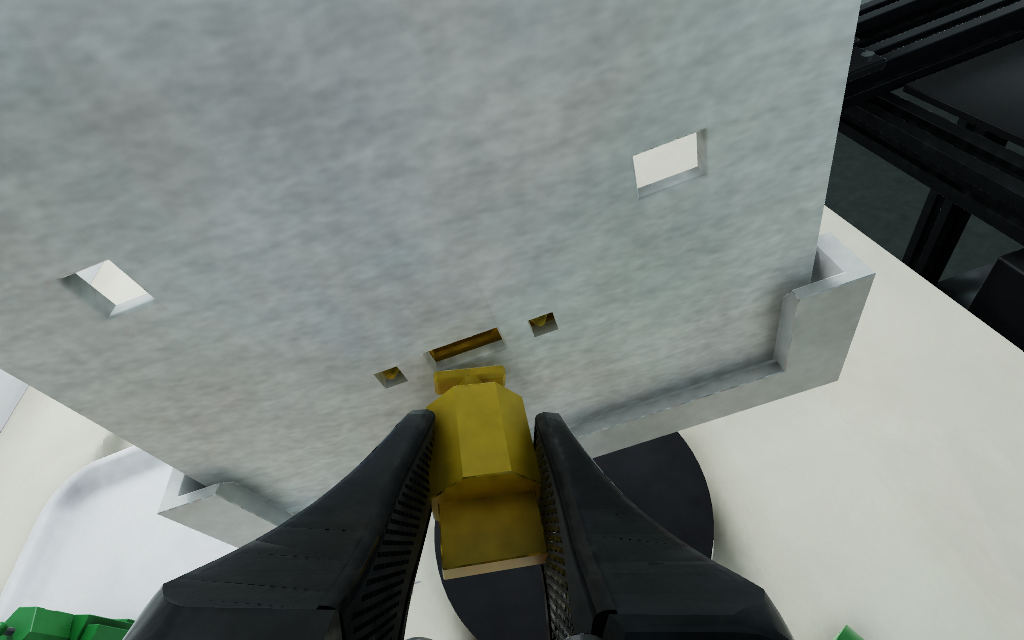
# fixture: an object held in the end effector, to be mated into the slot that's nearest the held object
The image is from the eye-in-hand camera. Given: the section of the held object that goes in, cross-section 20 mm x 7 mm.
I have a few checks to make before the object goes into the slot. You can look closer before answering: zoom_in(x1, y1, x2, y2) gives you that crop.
zoom_in(290, 230, 700, 640)
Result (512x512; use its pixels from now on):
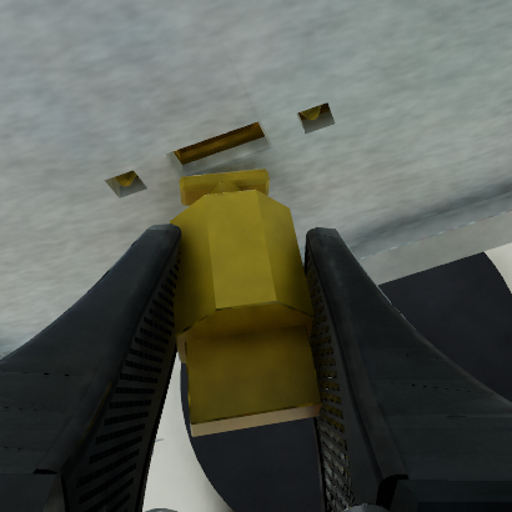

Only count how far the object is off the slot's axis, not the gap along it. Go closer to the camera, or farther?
Closer.

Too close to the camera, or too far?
Too far.

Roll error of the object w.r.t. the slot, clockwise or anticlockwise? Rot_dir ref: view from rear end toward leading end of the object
Clockwise

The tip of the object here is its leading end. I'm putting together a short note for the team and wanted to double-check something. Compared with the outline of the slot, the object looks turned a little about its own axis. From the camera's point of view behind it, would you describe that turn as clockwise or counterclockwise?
Clockwise

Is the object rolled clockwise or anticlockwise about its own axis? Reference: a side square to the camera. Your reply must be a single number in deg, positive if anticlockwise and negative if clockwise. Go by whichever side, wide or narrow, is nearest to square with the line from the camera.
-4
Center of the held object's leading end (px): [223, 179]
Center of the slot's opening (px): [219, 152]
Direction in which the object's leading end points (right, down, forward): [-0.17, -0.68, 0.71]
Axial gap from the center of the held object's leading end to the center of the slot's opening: 3 mm
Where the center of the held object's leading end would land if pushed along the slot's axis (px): [222, 170]
